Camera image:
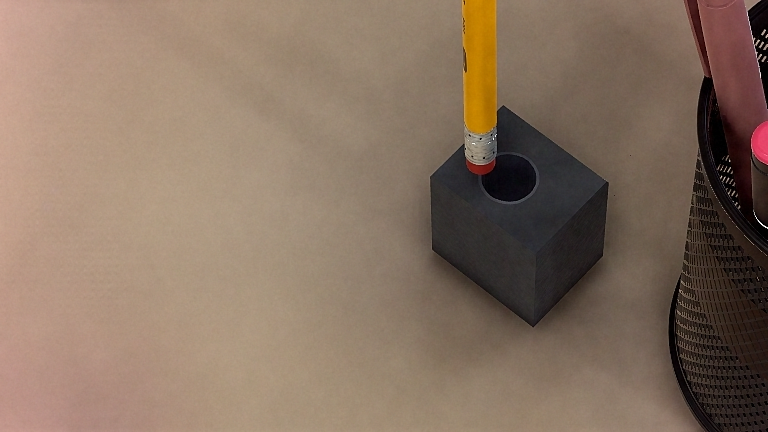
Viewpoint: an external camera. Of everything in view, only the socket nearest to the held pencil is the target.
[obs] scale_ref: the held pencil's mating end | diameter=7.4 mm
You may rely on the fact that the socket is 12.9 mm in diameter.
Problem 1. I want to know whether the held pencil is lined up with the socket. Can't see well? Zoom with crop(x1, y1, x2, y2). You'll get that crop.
crop(380, 60, 560, 240)
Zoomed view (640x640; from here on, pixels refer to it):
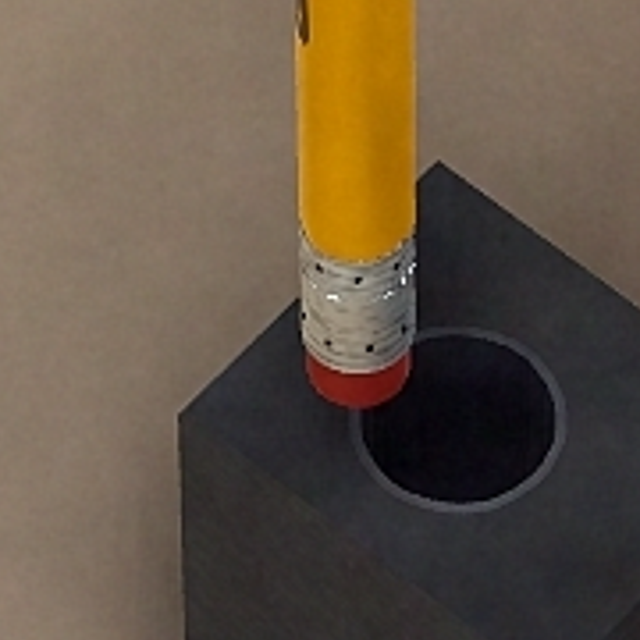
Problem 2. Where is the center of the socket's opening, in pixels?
(458, 419)
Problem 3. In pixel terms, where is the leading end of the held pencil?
(358, 370)
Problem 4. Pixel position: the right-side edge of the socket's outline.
(556, 420)
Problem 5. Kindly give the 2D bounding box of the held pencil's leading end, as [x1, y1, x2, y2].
[307, 328, 409, 411]
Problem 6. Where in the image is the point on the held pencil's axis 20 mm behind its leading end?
(356, 185)
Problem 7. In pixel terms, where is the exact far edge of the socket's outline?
(458, 334)
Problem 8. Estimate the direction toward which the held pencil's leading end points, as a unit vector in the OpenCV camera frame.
[0.04, 0.57, 0.82]
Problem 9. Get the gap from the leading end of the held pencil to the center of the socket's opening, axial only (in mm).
5
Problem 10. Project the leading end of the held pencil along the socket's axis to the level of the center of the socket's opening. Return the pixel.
(358, 407)
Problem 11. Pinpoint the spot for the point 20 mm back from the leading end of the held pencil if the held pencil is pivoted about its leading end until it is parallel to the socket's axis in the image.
(359, 208)
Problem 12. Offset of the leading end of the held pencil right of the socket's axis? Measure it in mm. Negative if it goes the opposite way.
-7
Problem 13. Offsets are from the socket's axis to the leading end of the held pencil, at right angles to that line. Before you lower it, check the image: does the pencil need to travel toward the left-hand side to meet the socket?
No
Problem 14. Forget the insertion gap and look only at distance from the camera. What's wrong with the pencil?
Too far from the camera.
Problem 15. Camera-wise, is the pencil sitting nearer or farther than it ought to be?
farther
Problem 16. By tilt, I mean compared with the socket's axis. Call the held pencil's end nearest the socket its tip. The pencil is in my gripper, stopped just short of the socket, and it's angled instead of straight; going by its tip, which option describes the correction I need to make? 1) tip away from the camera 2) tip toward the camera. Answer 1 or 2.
1
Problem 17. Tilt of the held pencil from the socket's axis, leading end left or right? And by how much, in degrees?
1° right
